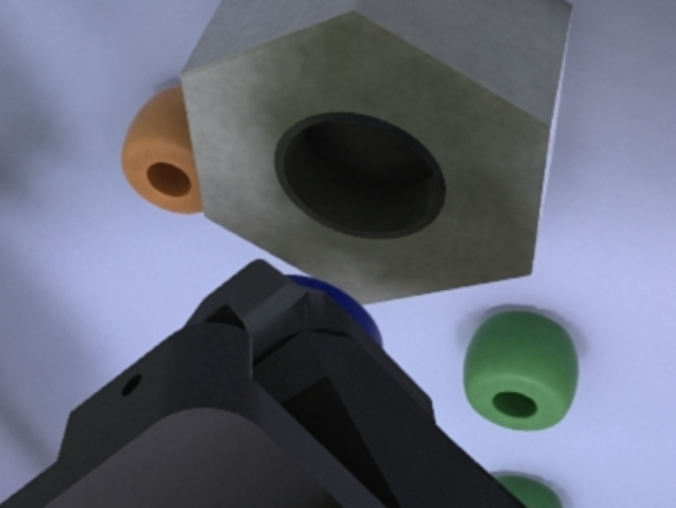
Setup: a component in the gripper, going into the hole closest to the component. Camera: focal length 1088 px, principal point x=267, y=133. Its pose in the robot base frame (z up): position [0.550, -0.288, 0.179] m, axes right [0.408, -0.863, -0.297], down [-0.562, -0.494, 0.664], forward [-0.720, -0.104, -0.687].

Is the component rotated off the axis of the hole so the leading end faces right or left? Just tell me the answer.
Right
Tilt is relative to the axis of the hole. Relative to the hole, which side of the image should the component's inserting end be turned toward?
Left
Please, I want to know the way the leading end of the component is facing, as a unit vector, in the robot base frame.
[0.11, -0.13, -0.99]
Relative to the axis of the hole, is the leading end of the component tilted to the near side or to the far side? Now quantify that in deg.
4° to the near side
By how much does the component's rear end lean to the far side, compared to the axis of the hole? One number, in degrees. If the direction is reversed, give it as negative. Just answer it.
4
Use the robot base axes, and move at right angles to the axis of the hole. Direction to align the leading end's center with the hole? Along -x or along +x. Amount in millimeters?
9 mm +x
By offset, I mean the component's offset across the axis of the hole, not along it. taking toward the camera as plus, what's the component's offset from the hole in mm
-10 mm
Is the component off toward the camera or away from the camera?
away from the camera
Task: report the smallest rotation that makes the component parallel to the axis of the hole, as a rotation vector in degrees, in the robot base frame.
[7, 6, 0]
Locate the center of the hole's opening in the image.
x=358, y=178
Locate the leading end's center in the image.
x=323, y=316
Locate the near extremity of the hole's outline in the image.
x=376, y=125
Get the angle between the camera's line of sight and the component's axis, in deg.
59
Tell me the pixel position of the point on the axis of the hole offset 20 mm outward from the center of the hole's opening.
x=331, y=256
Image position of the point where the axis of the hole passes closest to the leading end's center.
x=323, y=279
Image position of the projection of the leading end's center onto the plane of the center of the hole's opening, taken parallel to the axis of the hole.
x=356, y=215
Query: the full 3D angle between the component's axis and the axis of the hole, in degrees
10
